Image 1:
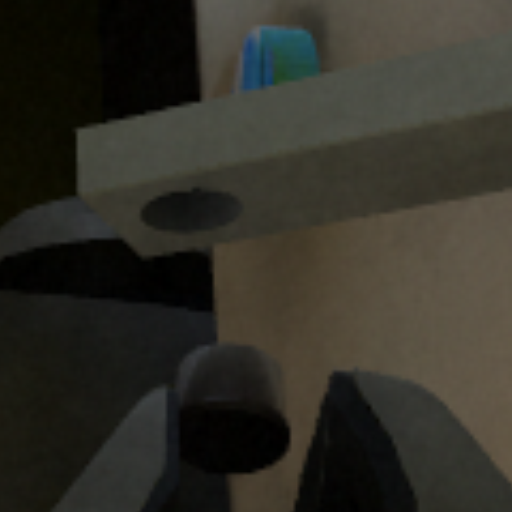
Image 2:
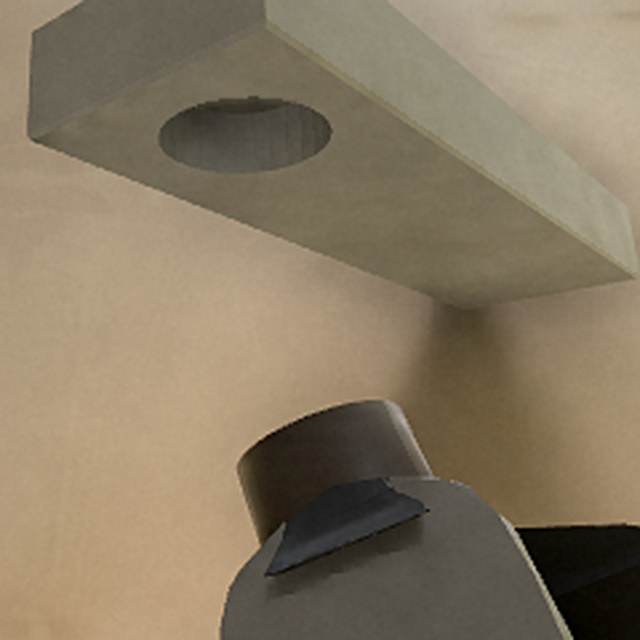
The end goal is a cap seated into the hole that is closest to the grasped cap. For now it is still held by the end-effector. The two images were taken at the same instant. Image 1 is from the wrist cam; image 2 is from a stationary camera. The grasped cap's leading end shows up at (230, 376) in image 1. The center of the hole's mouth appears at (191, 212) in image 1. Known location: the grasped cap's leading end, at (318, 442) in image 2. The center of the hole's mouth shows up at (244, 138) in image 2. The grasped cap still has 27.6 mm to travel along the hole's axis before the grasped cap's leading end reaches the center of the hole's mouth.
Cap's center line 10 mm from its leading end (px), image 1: (228, 436)
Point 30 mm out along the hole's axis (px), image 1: (206, 403)
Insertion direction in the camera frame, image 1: [-0.06, -0.91, 0.41]
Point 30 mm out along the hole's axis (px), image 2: (255, 472)
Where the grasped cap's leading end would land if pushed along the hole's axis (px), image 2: (303, 144)
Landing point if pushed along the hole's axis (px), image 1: (214, 198)
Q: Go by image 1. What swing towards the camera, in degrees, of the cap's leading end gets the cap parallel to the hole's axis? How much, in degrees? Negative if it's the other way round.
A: 22
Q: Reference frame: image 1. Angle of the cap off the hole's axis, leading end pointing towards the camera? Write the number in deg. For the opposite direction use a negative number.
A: -22
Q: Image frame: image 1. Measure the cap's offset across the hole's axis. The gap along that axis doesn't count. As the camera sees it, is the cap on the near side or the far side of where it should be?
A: the near side
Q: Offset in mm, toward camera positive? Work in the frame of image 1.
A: 4.4 mm
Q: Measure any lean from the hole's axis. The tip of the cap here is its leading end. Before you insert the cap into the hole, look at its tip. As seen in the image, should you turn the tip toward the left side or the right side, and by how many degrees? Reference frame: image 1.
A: The left side, 6 degrees
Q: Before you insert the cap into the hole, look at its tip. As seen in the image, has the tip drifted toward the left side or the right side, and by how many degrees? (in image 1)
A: The right side, 6 degrees
